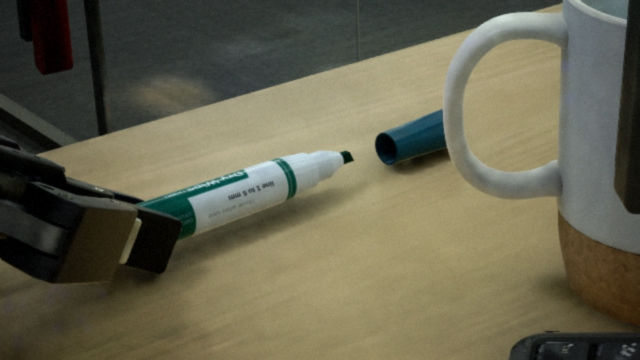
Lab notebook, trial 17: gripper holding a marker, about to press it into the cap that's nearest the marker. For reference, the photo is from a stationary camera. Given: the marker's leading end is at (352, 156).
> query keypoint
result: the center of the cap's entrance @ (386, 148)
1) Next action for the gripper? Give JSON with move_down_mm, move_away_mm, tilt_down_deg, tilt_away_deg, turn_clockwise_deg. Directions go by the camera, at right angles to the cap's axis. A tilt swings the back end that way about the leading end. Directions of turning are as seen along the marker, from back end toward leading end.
{"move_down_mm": 1.7, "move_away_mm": 1.0, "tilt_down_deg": 0, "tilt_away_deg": 0, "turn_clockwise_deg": 0}

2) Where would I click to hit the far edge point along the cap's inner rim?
(377, 152)

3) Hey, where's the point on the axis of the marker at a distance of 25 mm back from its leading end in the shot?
(306, 172)

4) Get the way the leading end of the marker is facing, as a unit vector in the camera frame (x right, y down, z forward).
[0.76, -0.27, 0.60]

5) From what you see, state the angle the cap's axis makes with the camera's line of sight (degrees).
51

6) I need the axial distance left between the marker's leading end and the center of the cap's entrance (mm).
19

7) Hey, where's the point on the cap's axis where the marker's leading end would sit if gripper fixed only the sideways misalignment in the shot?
(352, 161)

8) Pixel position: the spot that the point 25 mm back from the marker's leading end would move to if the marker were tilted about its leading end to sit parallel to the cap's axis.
(306, 173)

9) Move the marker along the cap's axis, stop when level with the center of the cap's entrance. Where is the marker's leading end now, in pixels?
(386, 144)

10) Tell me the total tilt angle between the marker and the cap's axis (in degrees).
0
